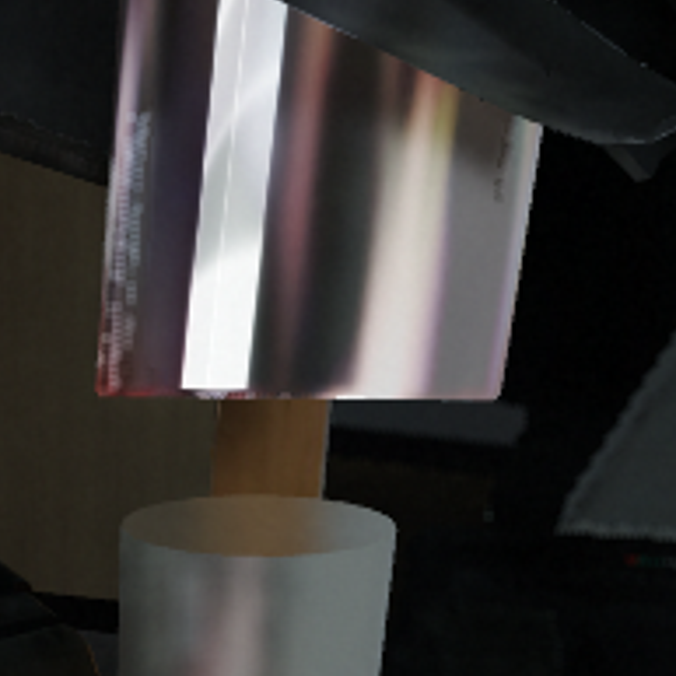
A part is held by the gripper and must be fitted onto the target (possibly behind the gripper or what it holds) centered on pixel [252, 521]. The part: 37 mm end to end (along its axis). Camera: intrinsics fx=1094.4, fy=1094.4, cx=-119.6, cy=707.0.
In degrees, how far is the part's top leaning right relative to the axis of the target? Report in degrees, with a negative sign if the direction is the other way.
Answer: 2
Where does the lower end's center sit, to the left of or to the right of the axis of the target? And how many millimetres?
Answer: 1.5 mm right
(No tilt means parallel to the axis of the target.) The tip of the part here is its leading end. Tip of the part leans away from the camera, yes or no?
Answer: No
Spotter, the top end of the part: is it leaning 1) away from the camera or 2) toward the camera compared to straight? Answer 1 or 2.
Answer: 1
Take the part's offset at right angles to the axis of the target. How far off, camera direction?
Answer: 6.1 mm too close to the camera.
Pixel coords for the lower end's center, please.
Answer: (286, 398)
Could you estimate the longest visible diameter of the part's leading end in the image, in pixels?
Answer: 402
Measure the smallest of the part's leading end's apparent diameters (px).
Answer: 4
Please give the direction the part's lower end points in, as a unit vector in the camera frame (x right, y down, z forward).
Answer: [-0.01, 0.96, 0.27]
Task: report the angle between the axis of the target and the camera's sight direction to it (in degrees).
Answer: 76
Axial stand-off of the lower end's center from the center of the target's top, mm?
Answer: 9.1 mm
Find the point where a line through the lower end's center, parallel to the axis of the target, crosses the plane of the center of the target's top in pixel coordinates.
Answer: (275, 545)
